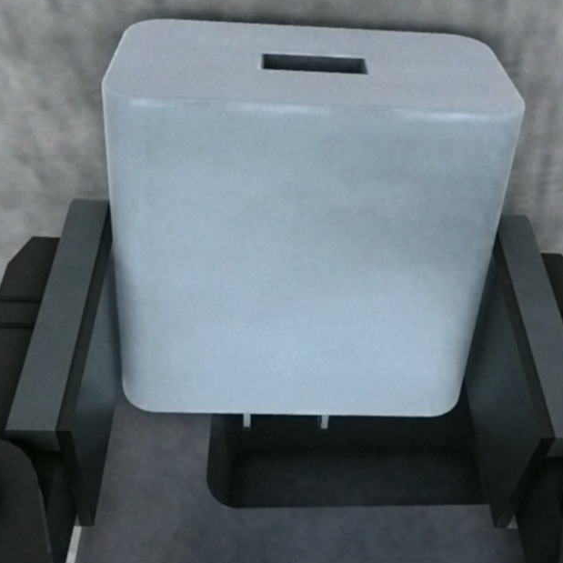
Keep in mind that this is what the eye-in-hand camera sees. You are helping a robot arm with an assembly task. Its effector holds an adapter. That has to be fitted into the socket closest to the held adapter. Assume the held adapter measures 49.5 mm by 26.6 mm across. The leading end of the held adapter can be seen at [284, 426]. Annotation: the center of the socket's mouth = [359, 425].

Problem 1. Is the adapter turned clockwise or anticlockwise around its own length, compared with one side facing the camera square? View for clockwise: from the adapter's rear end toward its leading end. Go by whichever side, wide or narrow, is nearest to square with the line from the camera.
Anticlockwise
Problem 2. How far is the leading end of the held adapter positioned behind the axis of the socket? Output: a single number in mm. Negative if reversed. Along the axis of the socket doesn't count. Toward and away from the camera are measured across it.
-1.7
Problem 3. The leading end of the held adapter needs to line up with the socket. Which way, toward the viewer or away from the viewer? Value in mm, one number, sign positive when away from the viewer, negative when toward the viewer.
1.7
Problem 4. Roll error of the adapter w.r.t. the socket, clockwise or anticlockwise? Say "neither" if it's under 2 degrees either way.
neither
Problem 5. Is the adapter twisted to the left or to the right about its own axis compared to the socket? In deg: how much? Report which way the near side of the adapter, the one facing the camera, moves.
2 degrees right
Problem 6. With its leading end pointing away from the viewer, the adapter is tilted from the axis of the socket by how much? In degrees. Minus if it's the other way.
-14
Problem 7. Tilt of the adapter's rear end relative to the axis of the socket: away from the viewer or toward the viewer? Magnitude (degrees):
14 degrees away
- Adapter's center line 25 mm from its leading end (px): [293, 309]
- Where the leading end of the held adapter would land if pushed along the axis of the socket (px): [285, 434]
